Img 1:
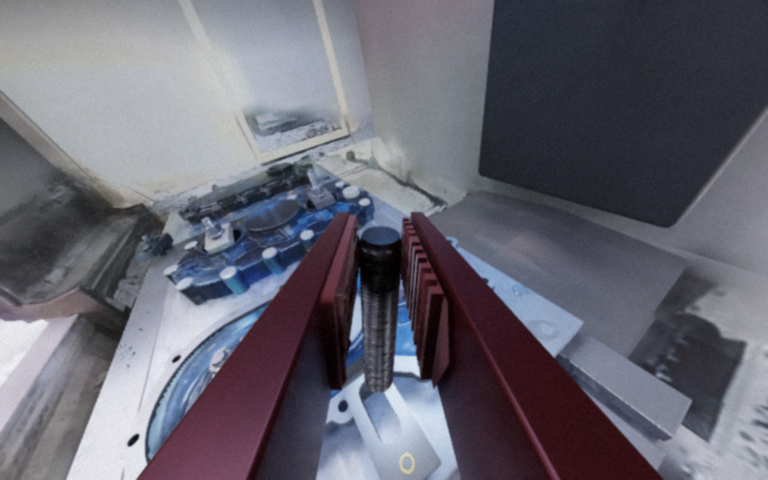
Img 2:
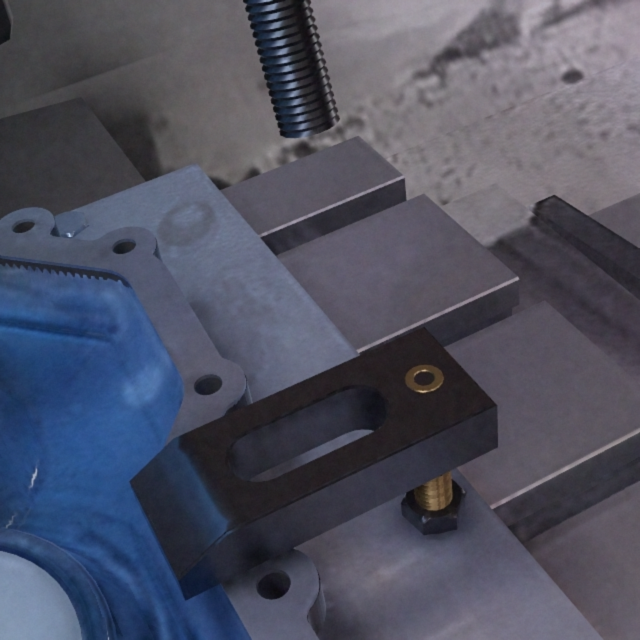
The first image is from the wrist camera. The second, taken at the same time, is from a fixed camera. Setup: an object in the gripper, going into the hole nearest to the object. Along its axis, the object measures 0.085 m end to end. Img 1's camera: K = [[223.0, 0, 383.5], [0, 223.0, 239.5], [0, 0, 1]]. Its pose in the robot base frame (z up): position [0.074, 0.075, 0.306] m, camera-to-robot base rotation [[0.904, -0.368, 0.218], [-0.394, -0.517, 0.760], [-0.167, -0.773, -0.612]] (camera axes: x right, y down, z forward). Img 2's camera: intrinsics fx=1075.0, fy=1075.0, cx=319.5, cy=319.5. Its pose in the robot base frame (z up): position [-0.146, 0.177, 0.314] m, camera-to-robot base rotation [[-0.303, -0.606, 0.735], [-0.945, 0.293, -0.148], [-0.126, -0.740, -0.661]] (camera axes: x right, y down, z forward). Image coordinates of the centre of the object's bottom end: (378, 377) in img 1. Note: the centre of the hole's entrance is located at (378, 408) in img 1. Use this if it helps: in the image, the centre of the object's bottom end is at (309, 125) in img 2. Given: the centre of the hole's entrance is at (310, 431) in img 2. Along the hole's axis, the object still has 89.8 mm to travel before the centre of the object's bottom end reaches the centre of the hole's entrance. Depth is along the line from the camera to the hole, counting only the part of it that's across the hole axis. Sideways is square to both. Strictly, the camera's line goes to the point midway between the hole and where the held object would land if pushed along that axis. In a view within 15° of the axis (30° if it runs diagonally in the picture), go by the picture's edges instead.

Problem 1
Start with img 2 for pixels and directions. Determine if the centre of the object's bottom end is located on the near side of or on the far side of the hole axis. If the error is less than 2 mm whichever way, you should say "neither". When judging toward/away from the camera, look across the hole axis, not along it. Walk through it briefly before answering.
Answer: Img 2: lower end at (309, 125), hole at (310, 431)
Img 1: lower end at (378, 377), hole at (378, 408)
Let g be the gap along the axis, d the offset away from img 2's camera, and s the offset to the right in img 2
s ≈ 13.4 mm
In img 2 it looks 71.1 mm out along the axis: 0.68 g + 0.73 d - 0.02 s = 71.1
In img 1 it looks 7.6 mm across the axis (right is positive): 0.92 d - 0.39 s = 7.6
Solving: g = 90.0 mm, d = 13.9 mm
So: Far side

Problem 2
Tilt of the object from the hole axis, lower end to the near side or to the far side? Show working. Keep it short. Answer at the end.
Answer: Lower end at (309, 125)
20 mm back along its center line: (288, 44)
If it were straight, that would be at (297, 48)
The difference has a component of 8.7 px to the far side
At about 2.07 px/mm, that's 8.7 / 2.07 = 4.2 mm
Its upper end leans asin(4.2 / 20) = 12° that way, so its lower end points to the near side
So: Near side

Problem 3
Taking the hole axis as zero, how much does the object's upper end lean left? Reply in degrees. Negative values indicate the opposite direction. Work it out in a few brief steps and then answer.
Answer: Lower end at (309, 125)
20 mm back along its center line: (288, 44)
If it were straight, that would be at (297, 48)
The difference has a component of 8.2 px left
At about 4.4 px/mm, that's 8.2 / 4.4 = 1.9 mm
Its upper end leans asin(1.9 / 20) = 5° that way, so its lower end points right
So: +5

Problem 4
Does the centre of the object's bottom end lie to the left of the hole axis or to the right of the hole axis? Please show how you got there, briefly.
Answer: Lower end at (309, 125), hole at (310, 431)
Gap along the axis ≈ 89.8 mm
Pushed straight in, it lands at (350, 388)
Its miss has a component of 46.6 px right
Scale that way ≈ 3.47 px/mm
Offset = 46.6 / 3.47 = 13.4 mm
So: Right
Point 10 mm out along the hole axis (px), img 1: (376, 404)
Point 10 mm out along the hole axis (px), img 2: (305, 407)
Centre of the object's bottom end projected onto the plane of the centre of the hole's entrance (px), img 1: (399, 423)

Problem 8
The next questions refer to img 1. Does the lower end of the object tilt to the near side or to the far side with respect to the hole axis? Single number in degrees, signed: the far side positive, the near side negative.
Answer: -1

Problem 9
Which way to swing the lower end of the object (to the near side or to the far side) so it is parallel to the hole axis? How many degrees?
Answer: 1 degree to the far side

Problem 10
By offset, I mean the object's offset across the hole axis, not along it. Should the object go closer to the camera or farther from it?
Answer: Farther

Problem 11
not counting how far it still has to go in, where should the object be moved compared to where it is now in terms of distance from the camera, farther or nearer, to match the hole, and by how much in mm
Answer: farther, 17.4 mm
